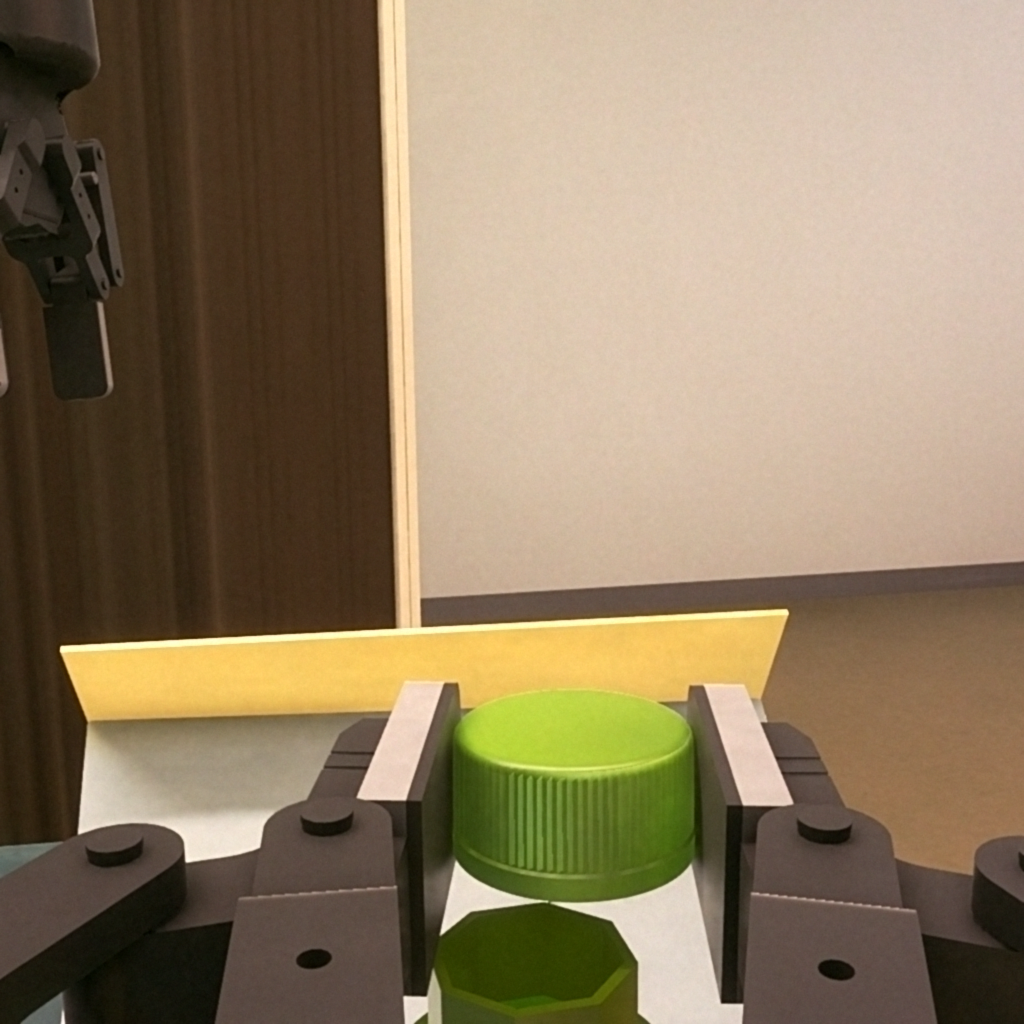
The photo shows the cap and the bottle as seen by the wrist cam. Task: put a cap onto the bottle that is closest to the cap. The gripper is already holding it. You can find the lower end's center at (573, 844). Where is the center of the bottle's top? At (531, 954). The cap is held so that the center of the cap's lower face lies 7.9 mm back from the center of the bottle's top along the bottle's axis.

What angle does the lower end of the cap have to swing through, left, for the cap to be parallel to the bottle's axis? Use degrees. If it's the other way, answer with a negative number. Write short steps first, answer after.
Lower end at (573, 844)
10 mm back along its center line: (572, 769)
If it were straight, that would be at (573, 769)
The difference has a component of 0.2 px left
At about 8.08 px/mm, that's 0.2 / 8.08 = 0.0 mm
Its top leans asin(0.0 / 10) = 0° that way
Final answer: 0
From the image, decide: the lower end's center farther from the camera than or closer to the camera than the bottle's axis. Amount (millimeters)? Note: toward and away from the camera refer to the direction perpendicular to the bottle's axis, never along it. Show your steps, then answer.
Lower end at (573, 844), bottle at (531, 954)
Gap along the axis ≈ 7.9 mm
Pushed straight on, it lands at (573, 902)
Its miss has a component of 51.7 px farther from the camera
Scale that way ≈ 4.25 px/mm
Offset = 51.7 / 4.25 = 12.2 mm
Final answer: Farther, 12.2 mm
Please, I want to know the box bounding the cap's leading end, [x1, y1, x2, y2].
[452, 796, 695, 903]
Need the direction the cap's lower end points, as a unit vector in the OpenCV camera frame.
[0.01, 0.98, 0.18]
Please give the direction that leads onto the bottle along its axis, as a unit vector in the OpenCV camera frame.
[0.01, 0.98, 0.18]
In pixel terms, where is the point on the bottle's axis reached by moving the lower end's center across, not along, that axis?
(530, 892)
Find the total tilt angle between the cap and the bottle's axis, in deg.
0°
